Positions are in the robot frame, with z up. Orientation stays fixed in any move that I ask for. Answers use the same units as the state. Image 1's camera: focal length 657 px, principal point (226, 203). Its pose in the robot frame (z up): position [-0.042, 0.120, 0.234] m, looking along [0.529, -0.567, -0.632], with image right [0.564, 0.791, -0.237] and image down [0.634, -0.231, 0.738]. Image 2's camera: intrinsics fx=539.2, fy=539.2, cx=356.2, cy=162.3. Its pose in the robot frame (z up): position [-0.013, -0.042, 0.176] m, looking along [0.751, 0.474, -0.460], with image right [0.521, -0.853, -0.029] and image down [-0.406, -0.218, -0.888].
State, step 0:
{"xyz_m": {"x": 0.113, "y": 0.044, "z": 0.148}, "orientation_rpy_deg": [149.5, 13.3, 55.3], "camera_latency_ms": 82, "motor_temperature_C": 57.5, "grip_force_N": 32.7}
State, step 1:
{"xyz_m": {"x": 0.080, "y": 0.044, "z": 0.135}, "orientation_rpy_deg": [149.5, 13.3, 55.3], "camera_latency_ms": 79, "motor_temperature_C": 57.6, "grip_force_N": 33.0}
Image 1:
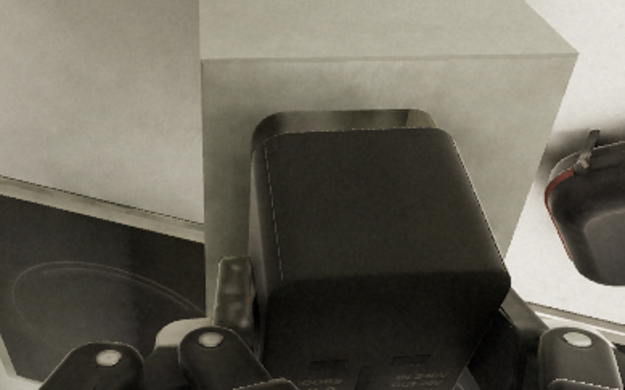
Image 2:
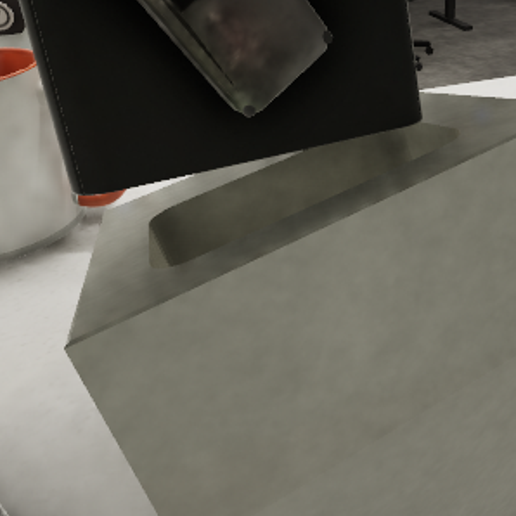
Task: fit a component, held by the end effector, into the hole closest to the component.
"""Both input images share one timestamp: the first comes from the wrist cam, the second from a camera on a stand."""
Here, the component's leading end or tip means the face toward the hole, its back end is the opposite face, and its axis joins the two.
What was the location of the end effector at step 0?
{"x": 0.113, "y": 0.044, "z": 0.148}

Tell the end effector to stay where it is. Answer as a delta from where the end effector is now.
{"x": 0.000, "y": 0.000, "z": 0.000}
